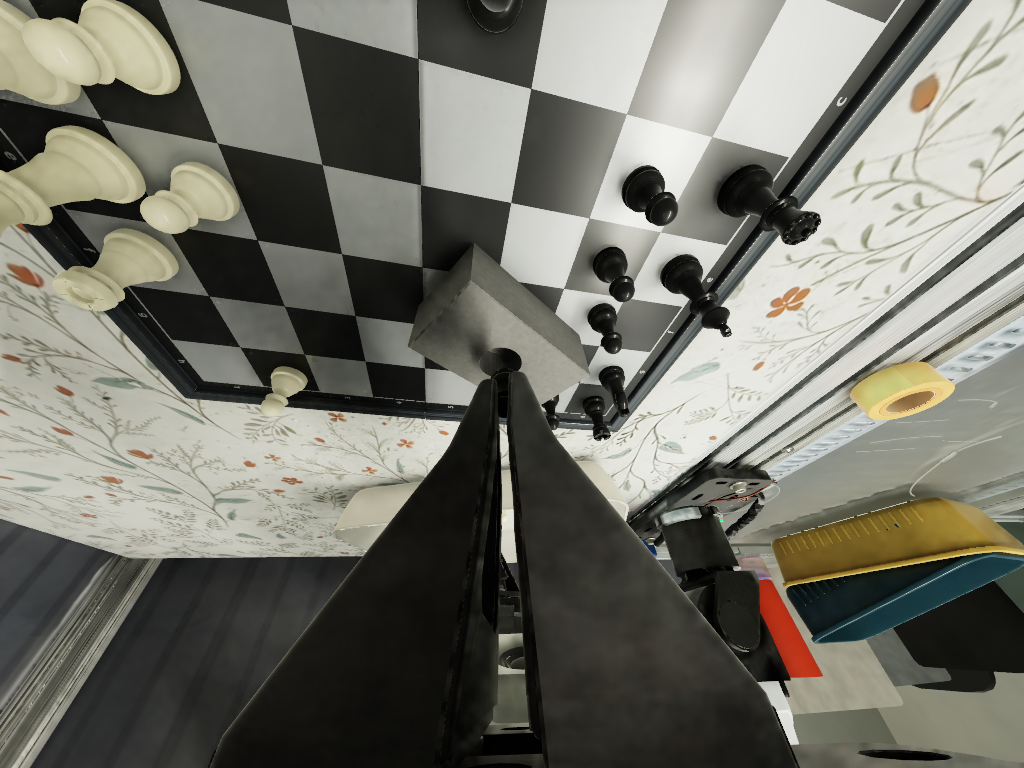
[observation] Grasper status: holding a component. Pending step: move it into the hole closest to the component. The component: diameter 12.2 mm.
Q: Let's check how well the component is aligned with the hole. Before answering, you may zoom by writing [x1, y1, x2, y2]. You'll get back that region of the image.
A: [390, 300, 580, 490]
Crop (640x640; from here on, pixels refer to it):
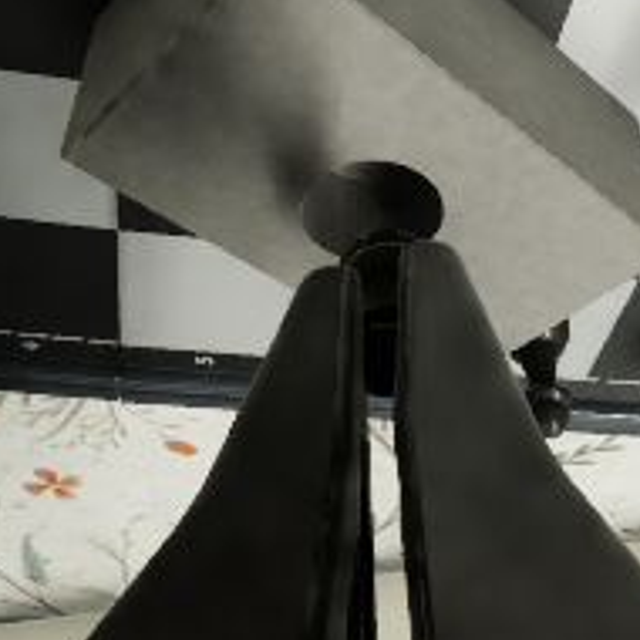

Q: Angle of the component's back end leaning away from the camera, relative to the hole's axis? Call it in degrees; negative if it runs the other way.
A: -28

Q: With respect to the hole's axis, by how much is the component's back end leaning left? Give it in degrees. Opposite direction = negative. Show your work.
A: Leading end at (390, 281)
20 mm back along its center line: (388, 359)
If it were straight, that would be at (395, 436)
The difference has a component of 6.0 px left
At about 10.65 px/mm, that's 6.0 / 10.65 = 0.6 mm
Its back end leans asin(0.6 / 20) = 2° that way, so its leading end points right
Final answer: 2

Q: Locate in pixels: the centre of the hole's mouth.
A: (372, 213)

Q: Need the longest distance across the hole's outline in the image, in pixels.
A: 144

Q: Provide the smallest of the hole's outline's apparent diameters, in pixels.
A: 101

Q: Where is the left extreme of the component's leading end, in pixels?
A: (334, 282)

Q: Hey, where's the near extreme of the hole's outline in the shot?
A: (370, 160)

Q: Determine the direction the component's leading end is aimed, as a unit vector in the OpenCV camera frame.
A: [-0.01, -0.36, 0.93]

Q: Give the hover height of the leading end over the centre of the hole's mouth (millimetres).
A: 9.9

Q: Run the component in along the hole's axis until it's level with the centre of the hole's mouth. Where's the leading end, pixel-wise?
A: (388, 216)

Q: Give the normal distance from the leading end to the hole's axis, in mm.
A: 1.9
